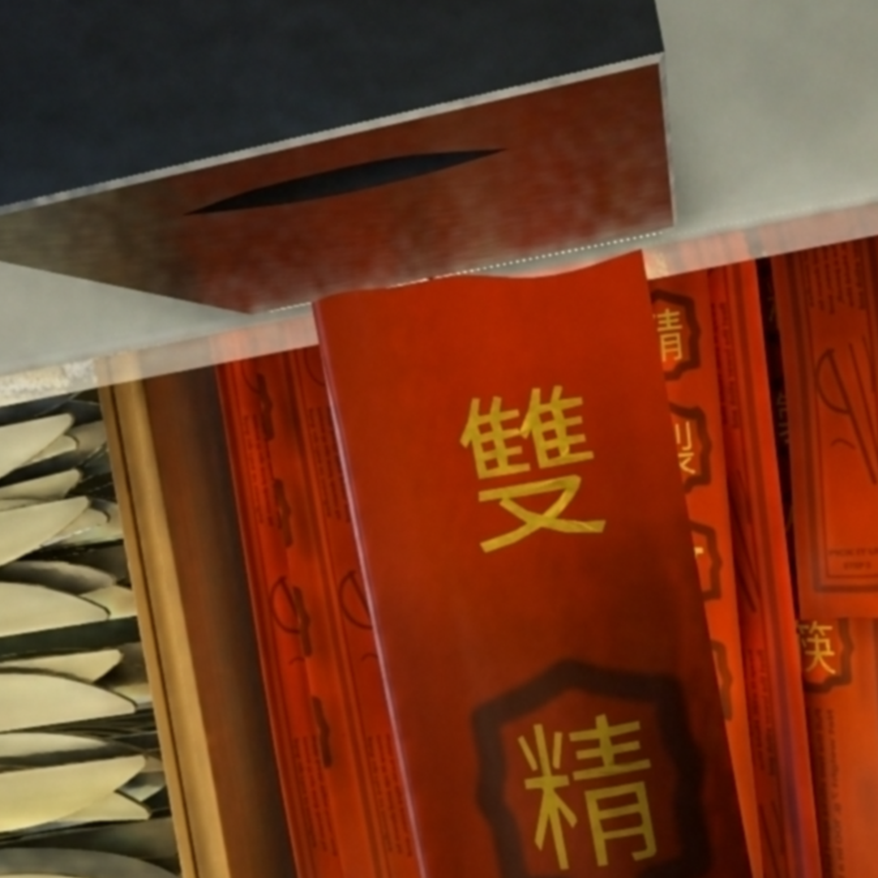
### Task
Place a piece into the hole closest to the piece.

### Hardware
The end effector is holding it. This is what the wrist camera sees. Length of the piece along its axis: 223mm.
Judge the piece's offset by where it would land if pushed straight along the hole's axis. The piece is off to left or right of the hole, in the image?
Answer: Right

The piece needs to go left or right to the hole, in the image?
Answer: Left

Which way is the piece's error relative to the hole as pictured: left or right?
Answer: Right

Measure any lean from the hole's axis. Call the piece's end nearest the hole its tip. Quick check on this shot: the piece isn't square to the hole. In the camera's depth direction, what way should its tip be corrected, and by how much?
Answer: Away from the camera, 4°

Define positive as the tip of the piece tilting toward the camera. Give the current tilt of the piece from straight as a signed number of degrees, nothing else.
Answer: 4

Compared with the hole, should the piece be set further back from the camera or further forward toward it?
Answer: Further back

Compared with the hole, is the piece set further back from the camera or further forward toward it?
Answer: Further forward

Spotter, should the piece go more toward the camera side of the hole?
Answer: No
